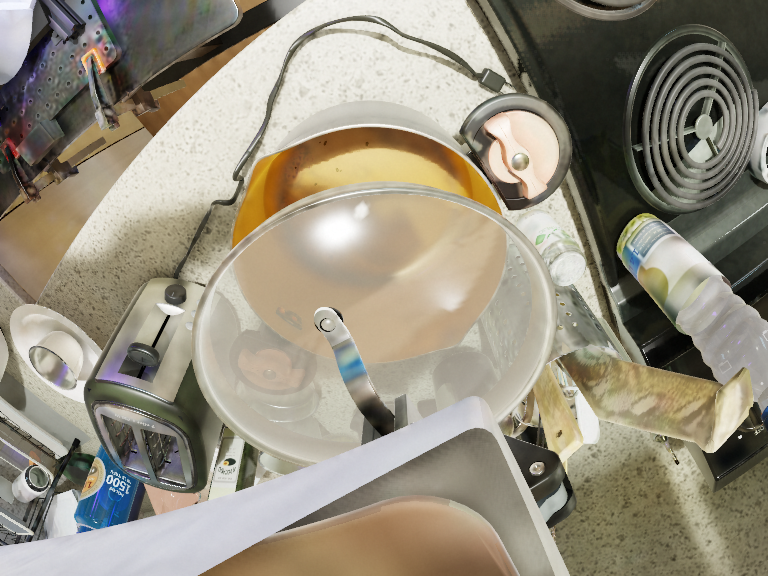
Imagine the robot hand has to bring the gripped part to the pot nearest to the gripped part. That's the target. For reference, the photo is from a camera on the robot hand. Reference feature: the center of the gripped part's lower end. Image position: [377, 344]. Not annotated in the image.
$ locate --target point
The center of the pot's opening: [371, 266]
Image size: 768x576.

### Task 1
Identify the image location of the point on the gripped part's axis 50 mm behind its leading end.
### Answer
[390, 402]
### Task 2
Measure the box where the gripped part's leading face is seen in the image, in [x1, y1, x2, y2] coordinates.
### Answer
[209, 181, 531, 441]
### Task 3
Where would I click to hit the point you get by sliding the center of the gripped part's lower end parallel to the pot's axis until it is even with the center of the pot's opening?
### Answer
[373, 278]
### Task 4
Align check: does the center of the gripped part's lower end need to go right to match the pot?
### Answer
no
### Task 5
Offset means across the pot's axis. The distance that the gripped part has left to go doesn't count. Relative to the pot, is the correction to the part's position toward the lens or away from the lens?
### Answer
Toward the lens
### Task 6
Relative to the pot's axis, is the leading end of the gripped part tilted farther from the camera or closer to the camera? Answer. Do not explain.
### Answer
farther
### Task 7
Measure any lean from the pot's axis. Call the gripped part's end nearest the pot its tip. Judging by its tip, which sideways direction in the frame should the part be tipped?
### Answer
Right
